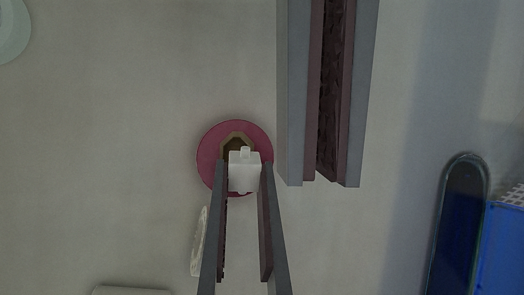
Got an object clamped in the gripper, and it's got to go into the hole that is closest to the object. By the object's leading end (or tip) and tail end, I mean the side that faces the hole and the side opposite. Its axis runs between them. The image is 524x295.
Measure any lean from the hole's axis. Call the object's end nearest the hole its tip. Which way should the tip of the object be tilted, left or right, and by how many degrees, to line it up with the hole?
Left, 10 degrees
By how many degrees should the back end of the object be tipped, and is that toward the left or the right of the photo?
10°, toward the right.
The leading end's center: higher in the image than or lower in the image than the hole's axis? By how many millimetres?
0 mm
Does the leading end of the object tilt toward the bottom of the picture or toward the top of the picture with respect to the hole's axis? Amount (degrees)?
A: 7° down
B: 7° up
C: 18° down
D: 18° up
D
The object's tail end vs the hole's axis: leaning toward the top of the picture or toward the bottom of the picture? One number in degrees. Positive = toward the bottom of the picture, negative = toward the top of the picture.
18
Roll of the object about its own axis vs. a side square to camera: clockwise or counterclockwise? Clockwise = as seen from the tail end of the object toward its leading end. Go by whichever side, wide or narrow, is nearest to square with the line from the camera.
clockwise
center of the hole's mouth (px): (236, 159)
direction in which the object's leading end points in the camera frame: [-0.10, -0.39, 0.91]
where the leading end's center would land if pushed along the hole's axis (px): (236, 159)
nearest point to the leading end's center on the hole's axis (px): (243, 163)
